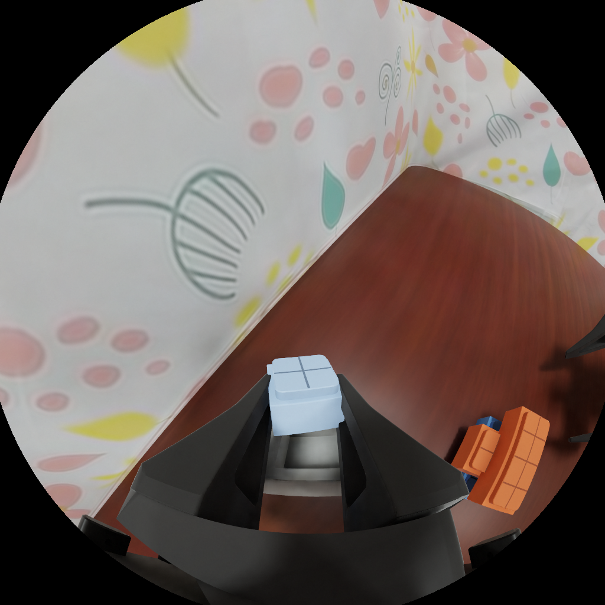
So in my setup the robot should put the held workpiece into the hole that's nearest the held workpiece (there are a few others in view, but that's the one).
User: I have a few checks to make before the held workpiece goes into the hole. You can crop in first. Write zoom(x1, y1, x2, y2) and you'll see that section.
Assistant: zoom(200, 300, 380, 480)
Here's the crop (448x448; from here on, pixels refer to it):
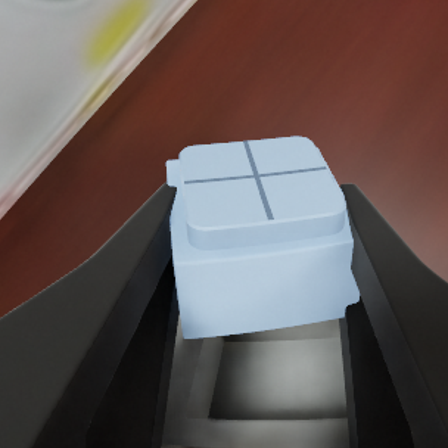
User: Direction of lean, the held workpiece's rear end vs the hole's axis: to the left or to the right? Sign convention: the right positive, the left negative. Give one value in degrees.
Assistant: 9.7
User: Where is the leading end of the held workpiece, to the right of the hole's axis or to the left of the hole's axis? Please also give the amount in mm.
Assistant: Right, 1.5 mm
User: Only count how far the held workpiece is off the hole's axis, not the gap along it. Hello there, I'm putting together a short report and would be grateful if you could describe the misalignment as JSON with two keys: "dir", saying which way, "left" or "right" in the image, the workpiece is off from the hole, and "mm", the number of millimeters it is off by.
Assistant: {"dir": "right", "mm": 1.5}
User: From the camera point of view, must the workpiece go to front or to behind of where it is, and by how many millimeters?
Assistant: To front, 6.7 mm
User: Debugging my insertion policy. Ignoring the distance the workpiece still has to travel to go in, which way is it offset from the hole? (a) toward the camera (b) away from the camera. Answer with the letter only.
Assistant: b
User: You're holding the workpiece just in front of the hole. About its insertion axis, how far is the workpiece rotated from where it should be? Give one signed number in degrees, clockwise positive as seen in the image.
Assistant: -16.7°
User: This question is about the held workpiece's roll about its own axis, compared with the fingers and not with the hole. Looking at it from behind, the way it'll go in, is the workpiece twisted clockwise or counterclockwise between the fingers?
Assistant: counterclockwise
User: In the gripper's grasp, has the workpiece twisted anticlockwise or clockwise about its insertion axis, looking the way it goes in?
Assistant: Anticlockwise
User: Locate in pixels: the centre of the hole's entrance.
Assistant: (272, 358)
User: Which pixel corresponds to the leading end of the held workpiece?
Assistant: (257, 272)
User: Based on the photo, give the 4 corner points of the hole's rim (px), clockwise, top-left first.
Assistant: (211, 306), (348, 299), (350, 417), (184, 417)
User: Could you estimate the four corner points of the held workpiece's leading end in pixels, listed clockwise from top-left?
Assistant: (173, 231), (313, 216), (357, 315), (183, 340)
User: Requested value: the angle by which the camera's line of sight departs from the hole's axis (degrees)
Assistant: 37.5°
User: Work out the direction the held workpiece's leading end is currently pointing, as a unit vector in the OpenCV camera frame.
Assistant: [0.01, 0.96, 0.28]
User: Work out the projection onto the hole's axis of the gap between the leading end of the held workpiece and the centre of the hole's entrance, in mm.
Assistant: 20.7 mm
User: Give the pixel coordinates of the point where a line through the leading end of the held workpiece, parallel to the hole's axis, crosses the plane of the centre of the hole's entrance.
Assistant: (273, 334)
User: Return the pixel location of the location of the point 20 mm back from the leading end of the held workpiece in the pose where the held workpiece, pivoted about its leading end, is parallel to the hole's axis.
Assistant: (237, 195)
